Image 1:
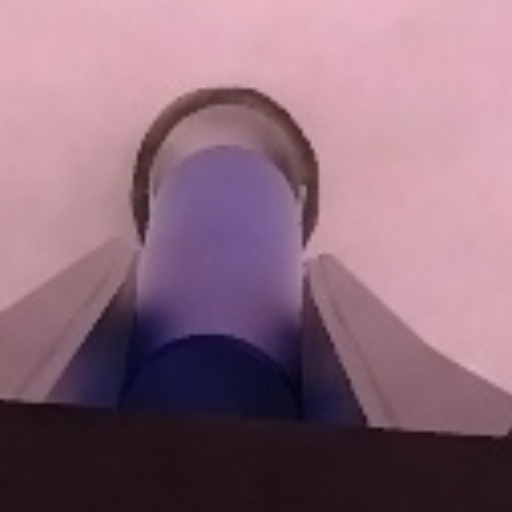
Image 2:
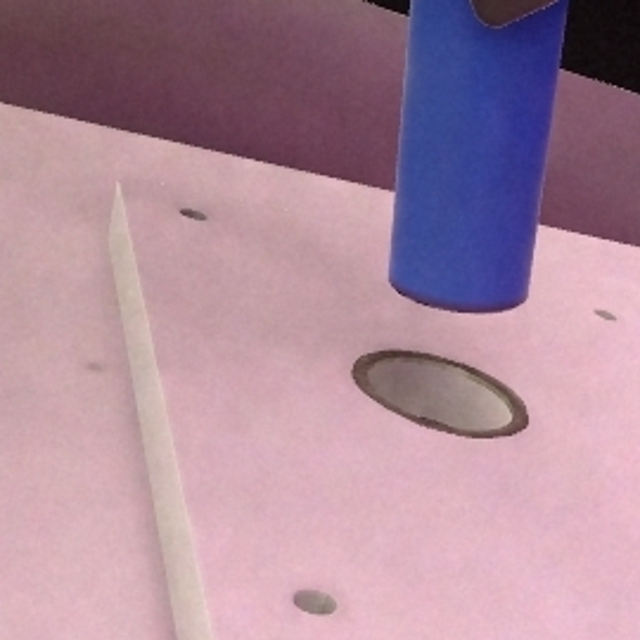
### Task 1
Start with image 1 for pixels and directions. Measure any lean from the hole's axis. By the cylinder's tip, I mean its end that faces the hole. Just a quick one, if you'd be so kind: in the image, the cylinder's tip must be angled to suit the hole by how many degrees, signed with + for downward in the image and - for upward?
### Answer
+10°
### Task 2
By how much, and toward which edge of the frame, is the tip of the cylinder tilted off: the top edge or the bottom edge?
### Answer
10° toward the top edge
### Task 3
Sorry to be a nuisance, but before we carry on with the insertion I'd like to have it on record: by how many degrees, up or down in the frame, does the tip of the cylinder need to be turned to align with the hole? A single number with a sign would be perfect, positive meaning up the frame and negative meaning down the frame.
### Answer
-10°
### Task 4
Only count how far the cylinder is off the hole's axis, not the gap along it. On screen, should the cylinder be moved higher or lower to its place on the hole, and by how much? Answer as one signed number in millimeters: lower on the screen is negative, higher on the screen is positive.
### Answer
+1.6 mm
